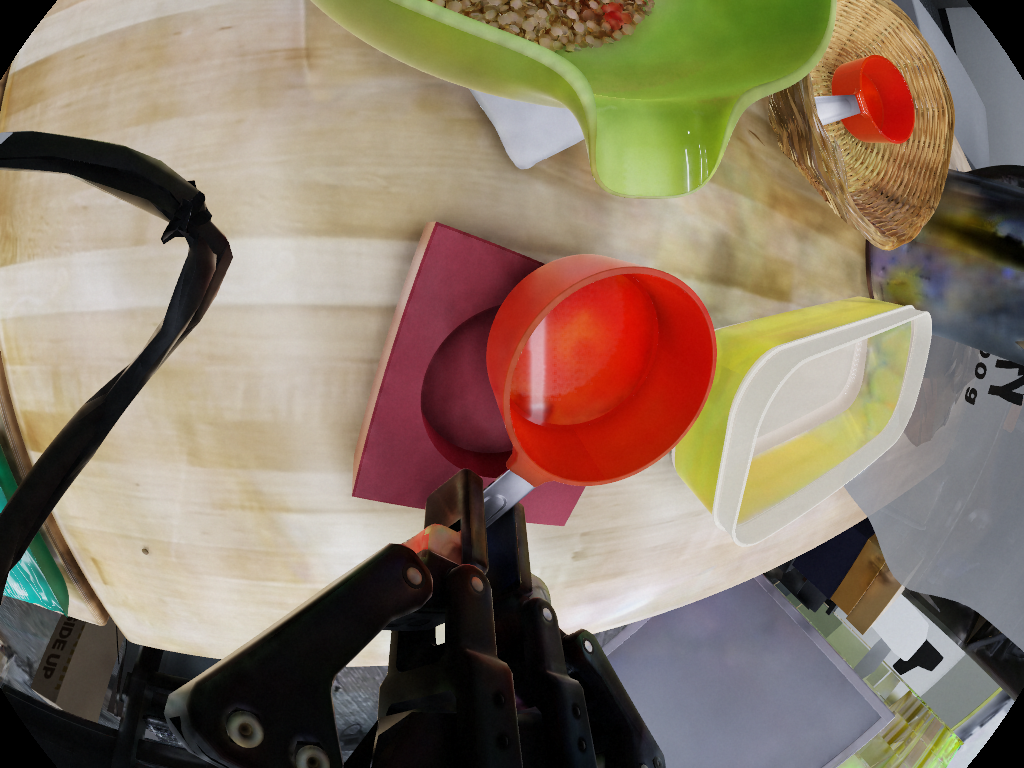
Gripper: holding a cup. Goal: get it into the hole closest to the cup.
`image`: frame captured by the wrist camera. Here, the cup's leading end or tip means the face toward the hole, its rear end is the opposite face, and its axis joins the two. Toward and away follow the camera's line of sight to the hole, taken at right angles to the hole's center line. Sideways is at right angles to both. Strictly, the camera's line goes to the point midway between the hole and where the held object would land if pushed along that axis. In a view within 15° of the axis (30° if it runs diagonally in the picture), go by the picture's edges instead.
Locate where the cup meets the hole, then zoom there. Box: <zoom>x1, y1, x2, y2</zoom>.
<zoom>260, 90, 710, 540</zoom>
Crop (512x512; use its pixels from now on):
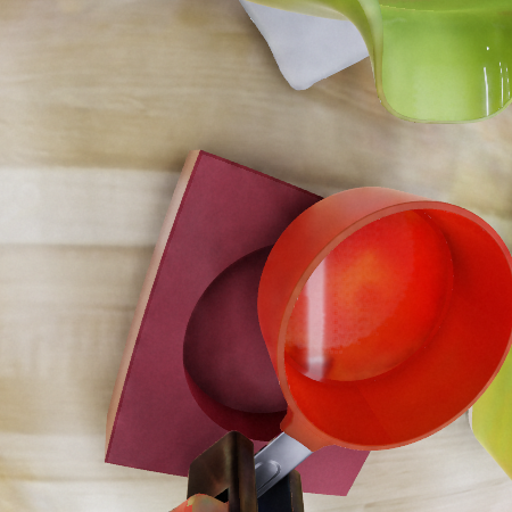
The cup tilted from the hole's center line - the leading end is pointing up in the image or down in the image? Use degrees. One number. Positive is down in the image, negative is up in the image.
-4
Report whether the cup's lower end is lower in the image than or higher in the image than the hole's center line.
Higher
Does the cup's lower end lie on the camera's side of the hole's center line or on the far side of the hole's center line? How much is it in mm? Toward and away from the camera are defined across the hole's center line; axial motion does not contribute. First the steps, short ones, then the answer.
Leading end at (363, 294), hole at (293, 350)
Gap along the axis ≈ 5.0 mm
Pushed straight in, it lands at (357, 290)
Its miss has a component of 6.1 px away from the camera
Scale that way ≈ 2.61 px/mm
Offset = 6.1 / 2.61 = 2.3 mm
=> Far side, 2.3 mm
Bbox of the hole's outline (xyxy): [183, 241, 390, 441]
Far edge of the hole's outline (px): (358, 404)
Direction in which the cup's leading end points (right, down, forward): [-0.24, -0.42, 0.87]
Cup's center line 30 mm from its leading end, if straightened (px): (412, 327)
